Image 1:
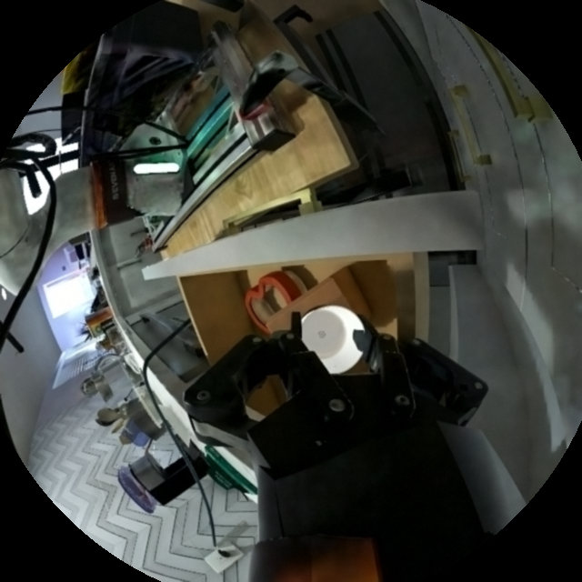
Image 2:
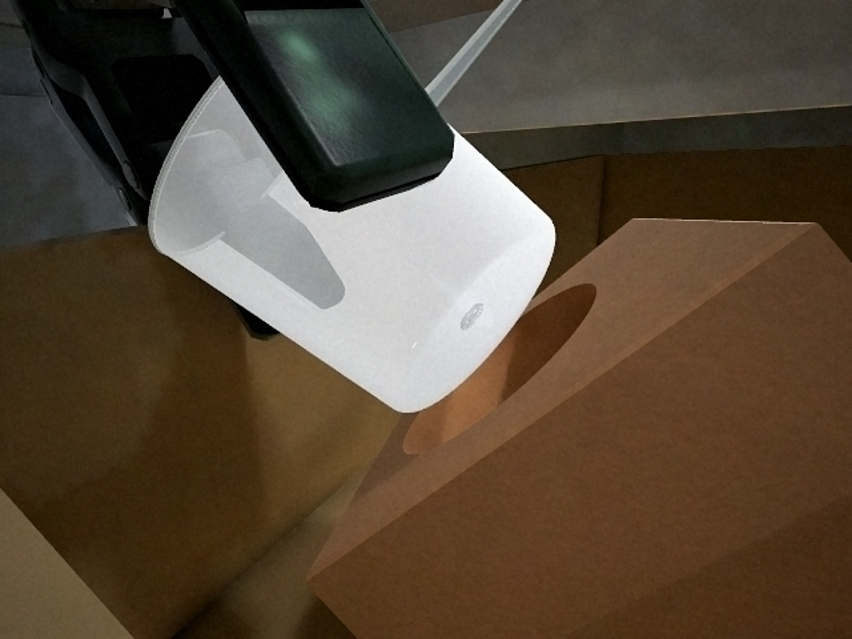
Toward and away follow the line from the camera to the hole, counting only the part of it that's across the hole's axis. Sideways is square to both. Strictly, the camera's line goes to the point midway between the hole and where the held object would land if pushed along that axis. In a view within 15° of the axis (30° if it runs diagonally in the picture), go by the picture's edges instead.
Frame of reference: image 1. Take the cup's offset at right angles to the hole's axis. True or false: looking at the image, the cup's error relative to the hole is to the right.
False
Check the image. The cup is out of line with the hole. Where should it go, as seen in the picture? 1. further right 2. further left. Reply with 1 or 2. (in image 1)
1
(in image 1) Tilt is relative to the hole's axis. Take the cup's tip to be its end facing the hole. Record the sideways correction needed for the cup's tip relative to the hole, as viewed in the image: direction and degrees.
Right, 6°
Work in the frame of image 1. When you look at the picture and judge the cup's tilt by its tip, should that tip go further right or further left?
The tip should go further right.
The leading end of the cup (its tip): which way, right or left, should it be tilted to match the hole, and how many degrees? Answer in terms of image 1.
Right, 6°
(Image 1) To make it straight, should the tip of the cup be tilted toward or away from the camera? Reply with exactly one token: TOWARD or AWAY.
TOWARD
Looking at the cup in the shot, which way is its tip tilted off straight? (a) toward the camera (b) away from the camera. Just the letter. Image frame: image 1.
b
